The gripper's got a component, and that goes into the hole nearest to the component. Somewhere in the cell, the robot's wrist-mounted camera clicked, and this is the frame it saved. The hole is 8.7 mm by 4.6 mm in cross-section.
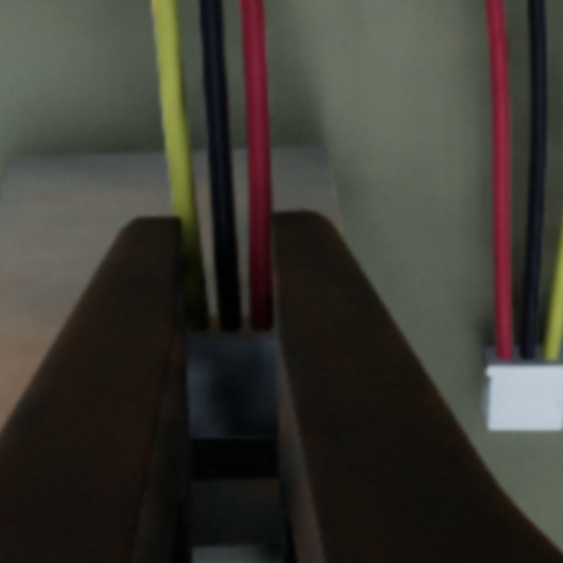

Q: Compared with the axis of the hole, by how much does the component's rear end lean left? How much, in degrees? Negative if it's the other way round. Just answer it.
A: -0.1

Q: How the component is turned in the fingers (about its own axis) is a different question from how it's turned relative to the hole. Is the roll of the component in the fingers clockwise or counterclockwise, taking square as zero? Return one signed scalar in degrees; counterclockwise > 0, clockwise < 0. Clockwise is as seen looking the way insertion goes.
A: -2.3

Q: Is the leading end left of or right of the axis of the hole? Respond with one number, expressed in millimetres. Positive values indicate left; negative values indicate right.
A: +0.1

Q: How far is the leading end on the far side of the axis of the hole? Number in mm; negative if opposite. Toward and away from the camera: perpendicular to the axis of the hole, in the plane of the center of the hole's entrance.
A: -1.9

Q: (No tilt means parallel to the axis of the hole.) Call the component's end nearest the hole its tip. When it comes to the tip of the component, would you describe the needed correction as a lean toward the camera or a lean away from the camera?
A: Away

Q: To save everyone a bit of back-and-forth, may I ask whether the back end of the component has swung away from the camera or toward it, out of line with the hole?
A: Away

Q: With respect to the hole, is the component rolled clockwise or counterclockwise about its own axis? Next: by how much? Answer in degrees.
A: 3.6° clockwise

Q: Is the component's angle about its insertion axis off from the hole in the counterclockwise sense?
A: No.
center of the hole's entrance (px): (236, 454)
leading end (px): (233, 427)
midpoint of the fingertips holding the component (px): (229, 295)
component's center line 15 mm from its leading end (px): (225, 187)
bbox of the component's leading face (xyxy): [179, 413, 287, 441]
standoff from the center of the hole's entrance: 3.2 mm
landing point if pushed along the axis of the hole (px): (235, 475)
